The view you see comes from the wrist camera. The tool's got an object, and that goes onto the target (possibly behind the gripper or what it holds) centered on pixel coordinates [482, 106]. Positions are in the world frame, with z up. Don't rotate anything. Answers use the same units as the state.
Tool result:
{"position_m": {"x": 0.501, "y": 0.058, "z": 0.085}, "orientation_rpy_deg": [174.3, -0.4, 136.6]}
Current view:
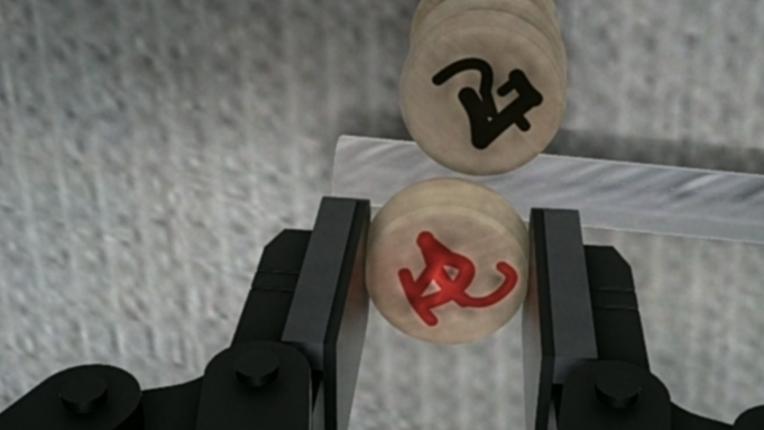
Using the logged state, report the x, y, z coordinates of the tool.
{"x": 0.501, "y": 0.058, "z": 0.085}
